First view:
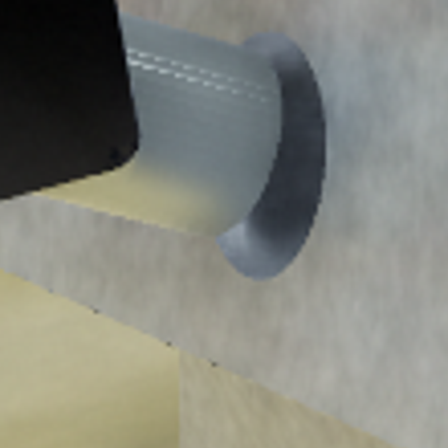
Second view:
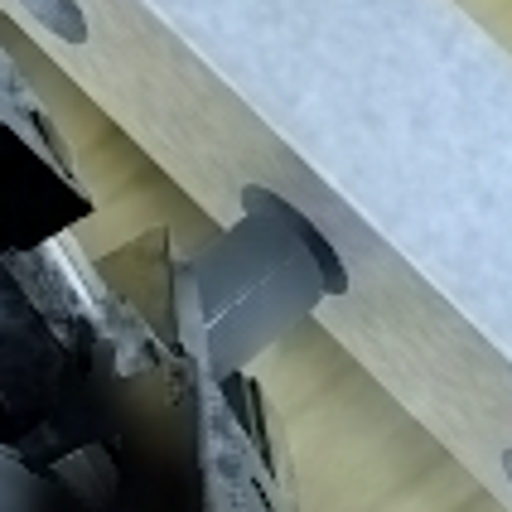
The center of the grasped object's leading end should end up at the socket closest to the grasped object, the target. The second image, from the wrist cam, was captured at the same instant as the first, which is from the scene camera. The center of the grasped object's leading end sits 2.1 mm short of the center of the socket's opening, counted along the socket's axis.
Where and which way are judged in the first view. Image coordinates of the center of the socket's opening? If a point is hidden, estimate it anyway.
[263, 155]
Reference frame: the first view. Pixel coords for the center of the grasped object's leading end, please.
[237, 146]
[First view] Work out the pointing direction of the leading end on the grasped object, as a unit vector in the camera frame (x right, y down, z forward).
[0.86, 0.23, 0.46]
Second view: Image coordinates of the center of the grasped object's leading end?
[284, 257]
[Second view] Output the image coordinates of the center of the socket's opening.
[293, 240]
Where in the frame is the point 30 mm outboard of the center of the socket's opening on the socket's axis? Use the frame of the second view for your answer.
[73, 455]
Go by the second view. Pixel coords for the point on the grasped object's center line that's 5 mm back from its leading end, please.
[248, 286]
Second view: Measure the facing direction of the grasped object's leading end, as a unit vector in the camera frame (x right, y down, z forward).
[0.70, -0.55, 0.46]
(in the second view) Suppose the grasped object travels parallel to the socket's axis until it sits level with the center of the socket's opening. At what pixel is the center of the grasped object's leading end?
[299, 243]
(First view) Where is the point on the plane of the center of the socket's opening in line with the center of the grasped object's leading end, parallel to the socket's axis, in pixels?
[270, 147]
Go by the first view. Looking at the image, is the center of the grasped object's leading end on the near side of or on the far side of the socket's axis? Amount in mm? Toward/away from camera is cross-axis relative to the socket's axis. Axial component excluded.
Near side, 1 mm
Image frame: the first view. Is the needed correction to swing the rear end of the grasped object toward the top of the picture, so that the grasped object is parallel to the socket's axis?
No
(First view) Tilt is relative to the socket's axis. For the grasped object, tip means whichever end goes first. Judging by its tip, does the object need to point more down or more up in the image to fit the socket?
up
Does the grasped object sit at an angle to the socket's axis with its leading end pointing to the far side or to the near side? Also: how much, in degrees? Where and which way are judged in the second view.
Far side, 10°
